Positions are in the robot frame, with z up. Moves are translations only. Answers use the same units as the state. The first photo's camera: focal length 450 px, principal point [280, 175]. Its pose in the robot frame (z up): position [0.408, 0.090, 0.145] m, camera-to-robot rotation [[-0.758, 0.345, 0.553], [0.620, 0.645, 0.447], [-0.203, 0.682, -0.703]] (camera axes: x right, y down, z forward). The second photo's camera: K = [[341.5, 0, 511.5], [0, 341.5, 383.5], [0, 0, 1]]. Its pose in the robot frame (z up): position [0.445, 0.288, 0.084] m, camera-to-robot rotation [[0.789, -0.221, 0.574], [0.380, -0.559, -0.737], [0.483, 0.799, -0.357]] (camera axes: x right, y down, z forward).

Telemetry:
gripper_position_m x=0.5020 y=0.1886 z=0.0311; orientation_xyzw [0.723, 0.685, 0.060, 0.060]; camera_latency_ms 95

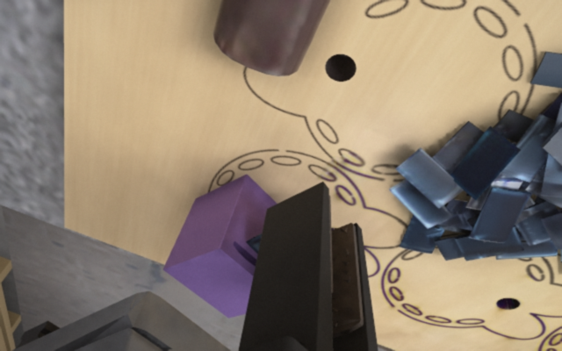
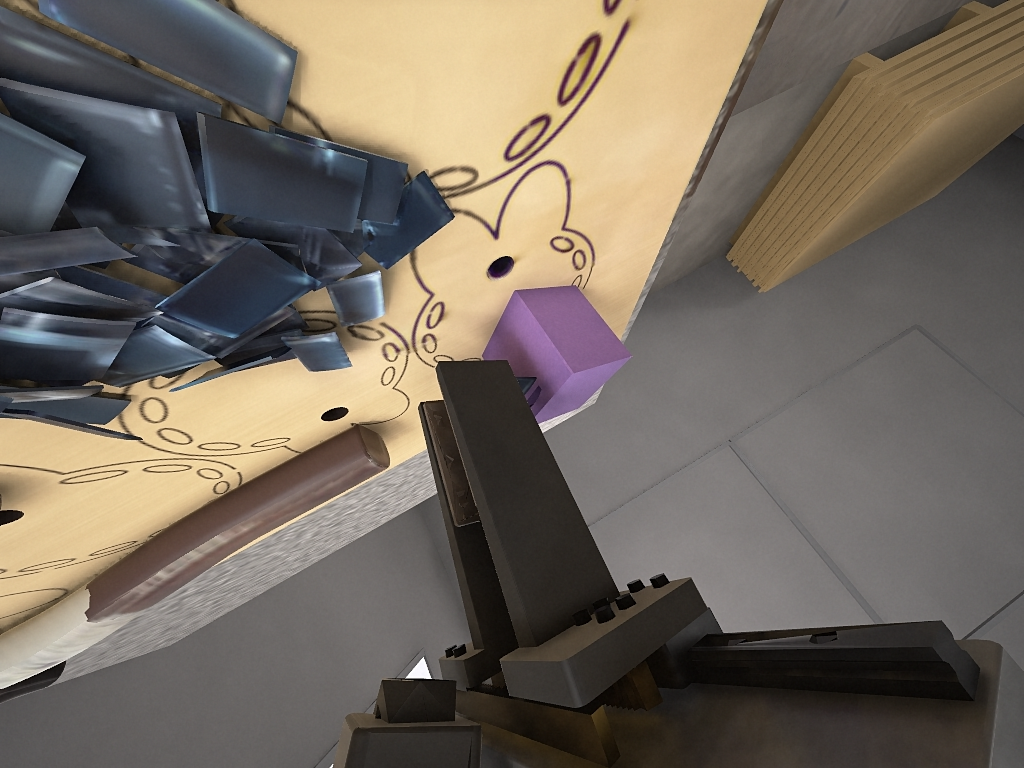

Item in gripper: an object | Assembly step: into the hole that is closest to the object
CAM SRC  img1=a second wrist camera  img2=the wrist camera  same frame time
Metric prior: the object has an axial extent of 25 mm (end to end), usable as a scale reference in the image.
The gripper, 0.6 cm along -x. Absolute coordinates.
x=0.4960 y=0.1886 z=0.0311
